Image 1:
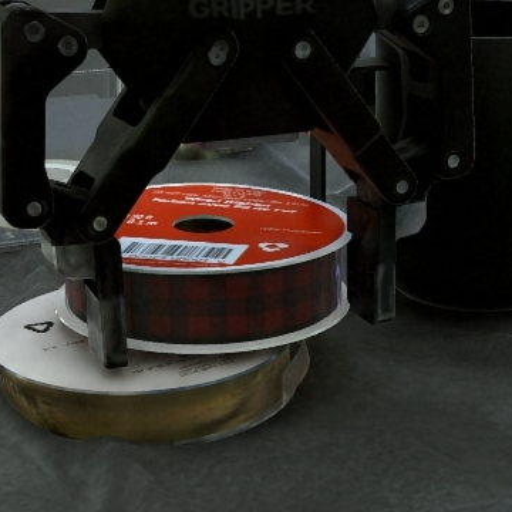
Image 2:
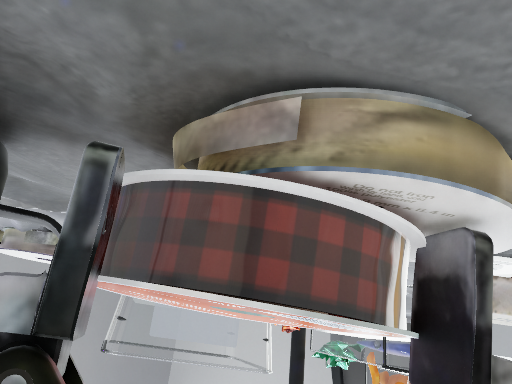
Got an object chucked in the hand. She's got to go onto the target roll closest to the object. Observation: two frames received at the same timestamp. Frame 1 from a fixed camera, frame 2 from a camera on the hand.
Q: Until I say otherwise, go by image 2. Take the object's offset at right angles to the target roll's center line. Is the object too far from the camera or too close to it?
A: Too far from the camera, by 3.8 mm.
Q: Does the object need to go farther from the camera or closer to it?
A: Closer to the camera, by 3.8 mm.
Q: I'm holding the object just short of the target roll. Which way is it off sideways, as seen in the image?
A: Left.
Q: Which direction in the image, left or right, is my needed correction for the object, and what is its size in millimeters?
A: Right, 11.7 mm
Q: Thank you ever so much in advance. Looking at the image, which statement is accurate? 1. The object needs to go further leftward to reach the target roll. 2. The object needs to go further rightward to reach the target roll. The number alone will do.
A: 2
